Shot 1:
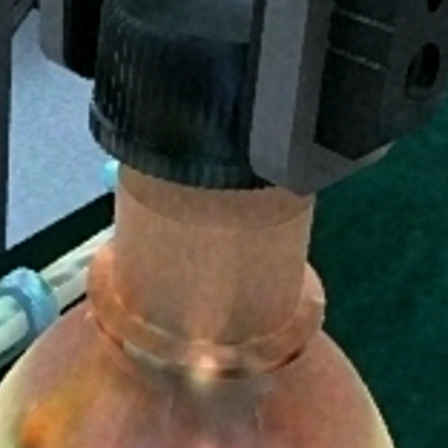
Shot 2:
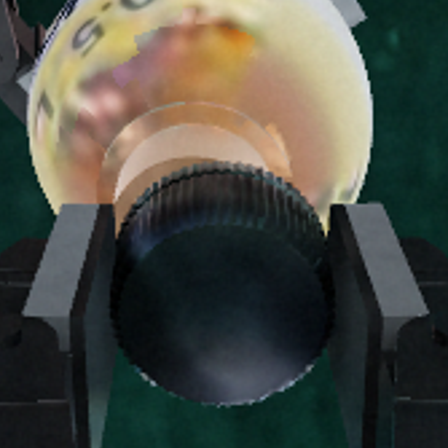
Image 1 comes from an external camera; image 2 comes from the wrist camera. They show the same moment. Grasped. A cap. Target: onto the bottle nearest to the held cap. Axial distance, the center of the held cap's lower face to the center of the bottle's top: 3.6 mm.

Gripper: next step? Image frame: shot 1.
Move the cap 2 mm right and 4 mm closer to the camera. Then push it straight on.
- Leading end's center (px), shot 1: (206,131)
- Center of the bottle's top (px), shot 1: (216,172)
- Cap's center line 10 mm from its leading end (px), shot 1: (215,57)
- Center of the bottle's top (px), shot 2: (194,238)
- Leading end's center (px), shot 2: (221,259)
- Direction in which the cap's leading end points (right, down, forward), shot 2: [-0.04, -0.22, 0.97]
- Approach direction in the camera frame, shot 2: [-0.03, -0.18, 0.98]
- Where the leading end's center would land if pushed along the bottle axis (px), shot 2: (221,249)
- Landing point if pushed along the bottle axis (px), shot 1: (203,156)
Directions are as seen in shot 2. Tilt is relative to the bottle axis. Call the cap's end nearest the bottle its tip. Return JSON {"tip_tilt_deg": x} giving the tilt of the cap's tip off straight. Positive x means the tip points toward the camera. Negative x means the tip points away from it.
{"tip_tilt_deg": 2}
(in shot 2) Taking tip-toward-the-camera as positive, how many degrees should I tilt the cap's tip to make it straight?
-2 degrees
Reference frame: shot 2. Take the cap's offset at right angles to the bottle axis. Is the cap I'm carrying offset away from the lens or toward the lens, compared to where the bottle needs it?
It's offset away from the lens.
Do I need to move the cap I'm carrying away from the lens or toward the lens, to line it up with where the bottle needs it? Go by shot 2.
I need to move it toward the lens.
